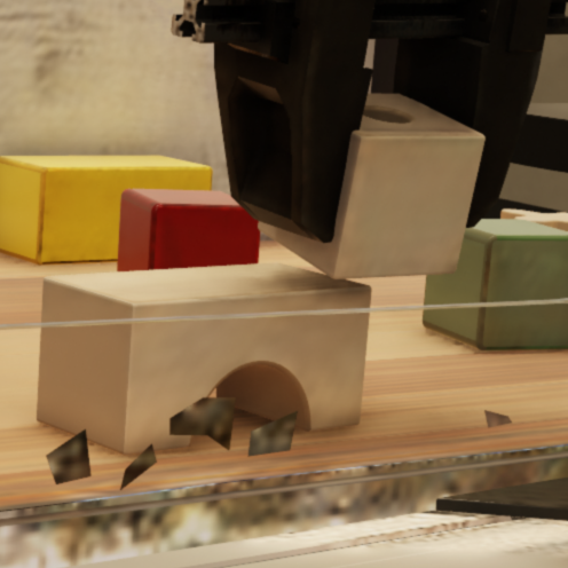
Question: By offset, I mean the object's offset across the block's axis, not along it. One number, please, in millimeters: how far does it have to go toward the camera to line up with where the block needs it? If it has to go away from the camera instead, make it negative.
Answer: +12.7 mm
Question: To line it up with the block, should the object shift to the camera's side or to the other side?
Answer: the camera's side
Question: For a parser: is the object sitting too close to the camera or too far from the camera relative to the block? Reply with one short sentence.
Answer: It is too far from the camera.
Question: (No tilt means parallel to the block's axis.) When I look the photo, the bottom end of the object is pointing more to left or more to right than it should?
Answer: left
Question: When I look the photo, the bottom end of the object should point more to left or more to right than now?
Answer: right
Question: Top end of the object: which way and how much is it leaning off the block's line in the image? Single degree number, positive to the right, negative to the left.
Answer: 5.4°
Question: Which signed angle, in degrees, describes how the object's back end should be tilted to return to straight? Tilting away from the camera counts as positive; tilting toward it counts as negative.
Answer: +9.6°
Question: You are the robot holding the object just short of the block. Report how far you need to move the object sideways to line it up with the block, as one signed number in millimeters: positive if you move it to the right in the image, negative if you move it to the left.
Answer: -28.0 mm
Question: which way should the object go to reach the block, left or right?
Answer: left
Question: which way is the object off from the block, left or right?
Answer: right
